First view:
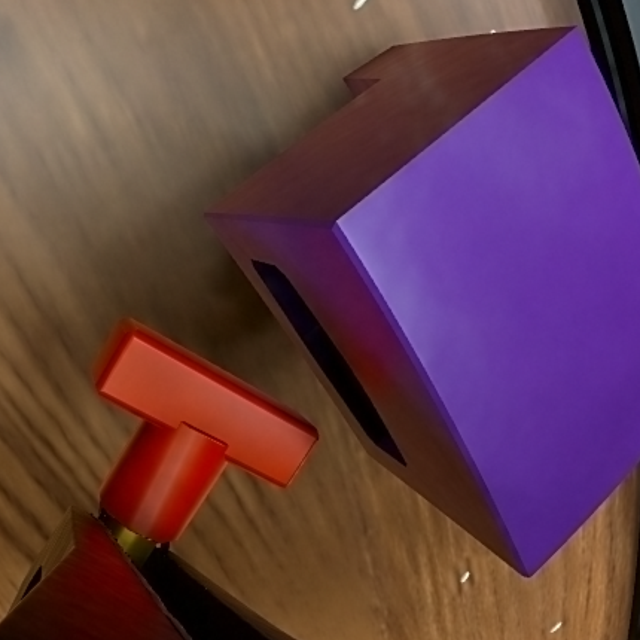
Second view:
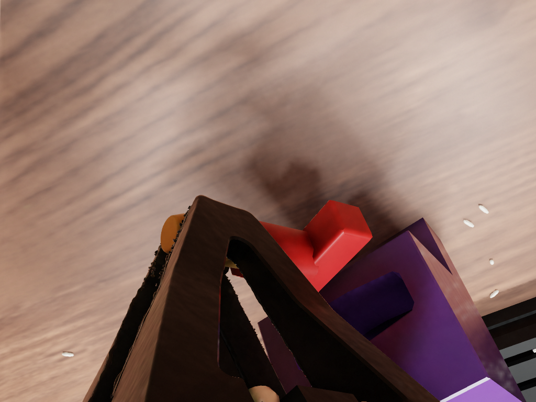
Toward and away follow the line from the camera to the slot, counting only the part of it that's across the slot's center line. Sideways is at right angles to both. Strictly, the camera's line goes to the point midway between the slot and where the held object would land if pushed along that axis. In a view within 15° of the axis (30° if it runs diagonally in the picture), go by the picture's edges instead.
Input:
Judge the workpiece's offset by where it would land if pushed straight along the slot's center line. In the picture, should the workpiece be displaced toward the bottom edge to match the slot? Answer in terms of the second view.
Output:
Yes
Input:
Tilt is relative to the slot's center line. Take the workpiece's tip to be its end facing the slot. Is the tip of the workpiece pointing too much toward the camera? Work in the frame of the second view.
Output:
Yes
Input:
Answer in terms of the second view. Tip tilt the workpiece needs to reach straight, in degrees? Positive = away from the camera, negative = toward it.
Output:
+12°
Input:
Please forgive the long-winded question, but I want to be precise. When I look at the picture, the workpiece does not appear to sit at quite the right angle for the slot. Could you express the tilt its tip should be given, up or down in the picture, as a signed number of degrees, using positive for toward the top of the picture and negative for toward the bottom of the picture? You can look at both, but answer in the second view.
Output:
-18°
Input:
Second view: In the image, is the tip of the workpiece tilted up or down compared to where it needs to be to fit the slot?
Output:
up
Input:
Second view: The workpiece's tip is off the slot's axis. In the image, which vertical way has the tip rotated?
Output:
Up
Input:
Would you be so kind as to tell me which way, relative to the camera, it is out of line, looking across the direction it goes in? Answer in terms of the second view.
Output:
Away from the camera
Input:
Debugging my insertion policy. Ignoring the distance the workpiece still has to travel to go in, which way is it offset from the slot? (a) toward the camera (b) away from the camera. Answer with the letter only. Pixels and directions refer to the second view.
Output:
b
